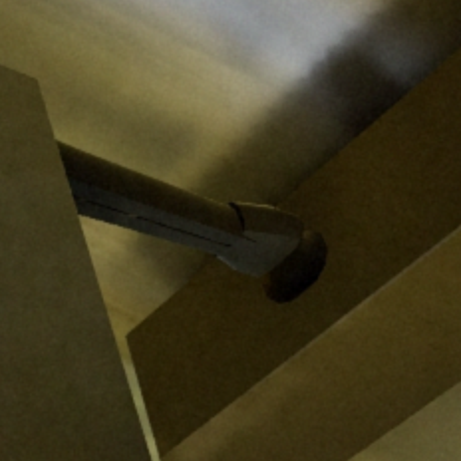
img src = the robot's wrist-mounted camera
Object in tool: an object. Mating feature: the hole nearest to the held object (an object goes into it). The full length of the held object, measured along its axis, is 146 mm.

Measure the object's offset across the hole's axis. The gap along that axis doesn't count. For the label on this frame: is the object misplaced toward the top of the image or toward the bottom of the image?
Top
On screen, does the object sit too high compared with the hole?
Yes
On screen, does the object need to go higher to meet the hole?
No
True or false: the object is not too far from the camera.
True
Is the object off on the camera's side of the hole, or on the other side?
the camera's side
